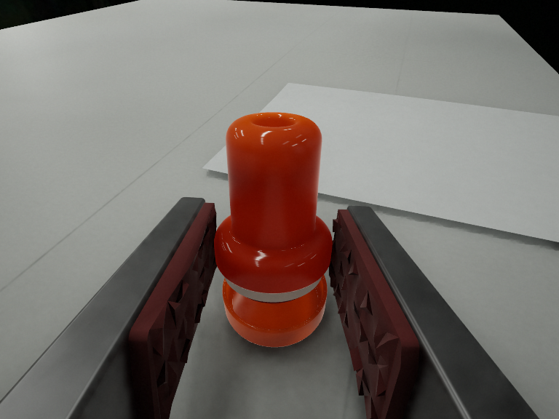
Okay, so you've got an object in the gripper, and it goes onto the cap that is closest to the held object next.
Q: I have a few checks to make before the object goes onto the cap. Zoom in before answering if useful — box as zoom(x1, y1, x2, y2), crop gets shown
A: zoom(110, 60, 420, 370)
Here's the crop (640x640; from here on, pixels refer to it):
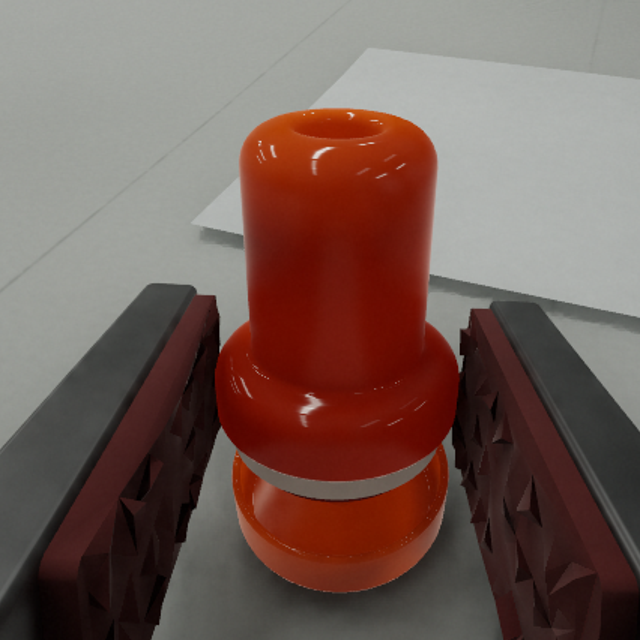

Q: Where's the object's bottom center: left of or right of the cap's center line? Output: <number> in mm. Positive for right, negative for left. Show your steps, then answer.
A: Bottom at [336, 436], cap at [340, 461]
Gap along the axis ≈ 4.1 mm
Pushed straight on, it lands at [337, 459]
Its miss has a component of 3.2 px left
Scale that way ≈ 8.54 px/mm
Offset = 3.2 / 8.54 = 0.4 mm
So: -0.4

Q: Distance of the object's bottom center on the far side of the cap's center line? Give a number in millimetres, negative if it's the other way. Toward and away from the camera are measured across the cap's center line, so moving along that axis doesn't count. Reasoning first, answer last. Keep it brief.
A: Bottom at [336, 436], cap at [340, 461]
Gap along the axis ≈ 4.1 mm
Pushed straight on, it lands at [337, 459]
Its miss has a component of 2.7 px farther from the camera
Scale that way ≈ 6.93 px/mm
Offset = 2.7 / 6.93 = 0.4 mm
So: +0.4

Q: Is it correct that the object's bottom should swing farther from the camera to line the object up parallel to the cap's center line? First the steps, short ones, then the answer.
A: If it were straight, the object would be seen about 39° from end-on
It's seen about 49° from end-on
Its back end leans 49 - 39 = 10° farther from the camera, so its bottom points closer to the camera
So: Yes

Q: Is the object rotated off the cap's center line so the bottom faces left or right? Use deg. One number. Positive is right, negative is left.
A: -1
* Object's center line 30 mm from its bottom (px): [338, 183]
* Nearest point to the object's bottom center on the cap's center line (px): [340, 439]
